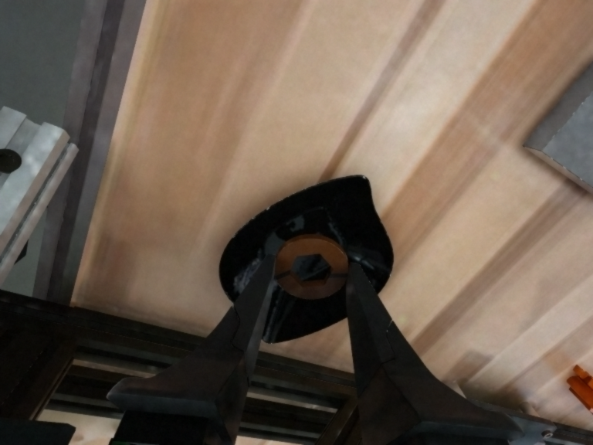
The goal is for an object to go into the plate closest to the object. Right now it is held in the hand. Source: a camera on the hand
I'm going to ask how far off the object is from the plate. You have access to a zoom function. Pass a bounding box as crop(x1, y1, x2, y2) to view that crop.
crop(60, 0, 430, 370)
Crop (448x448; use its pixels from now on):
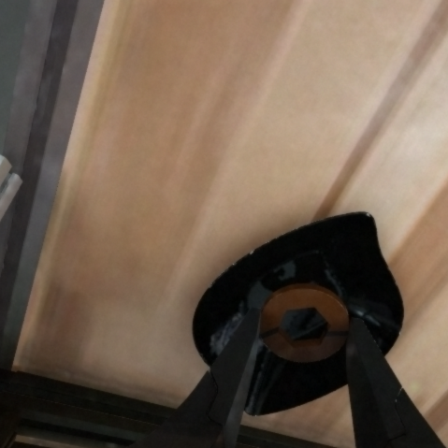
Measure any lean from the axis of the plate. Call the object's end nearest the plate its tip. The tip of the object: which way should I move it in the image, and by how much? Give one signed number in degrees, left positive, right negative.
9°
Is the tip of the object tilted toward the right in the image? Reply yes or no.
yes
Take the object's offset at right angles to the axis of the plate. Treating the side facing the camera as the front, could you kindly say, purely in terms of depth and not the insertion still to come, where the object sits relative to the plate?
In front of it
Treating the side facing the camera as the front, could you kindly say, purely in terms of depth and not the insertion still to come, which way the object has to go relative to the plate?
Toward the back
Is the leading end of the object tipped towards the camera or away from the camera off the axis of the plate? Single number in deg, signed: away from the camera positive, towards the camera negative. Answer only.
+2
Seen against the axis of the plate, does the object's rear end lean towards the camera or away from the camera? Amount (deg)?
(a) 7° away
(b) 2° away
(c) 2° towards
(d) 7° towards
c
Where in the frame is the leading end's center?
[303, 321]
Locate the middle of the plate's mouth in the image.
[301, 329]
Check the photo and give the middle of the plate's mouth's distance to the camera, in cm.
15.2 cm
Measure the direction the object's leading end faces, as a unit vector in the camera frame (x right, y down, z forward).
[0.05, -0.47, 0.88]
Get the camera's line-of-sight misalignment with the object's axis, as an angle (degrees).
37
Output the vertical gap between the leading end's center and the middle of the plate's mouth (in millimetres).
3.4
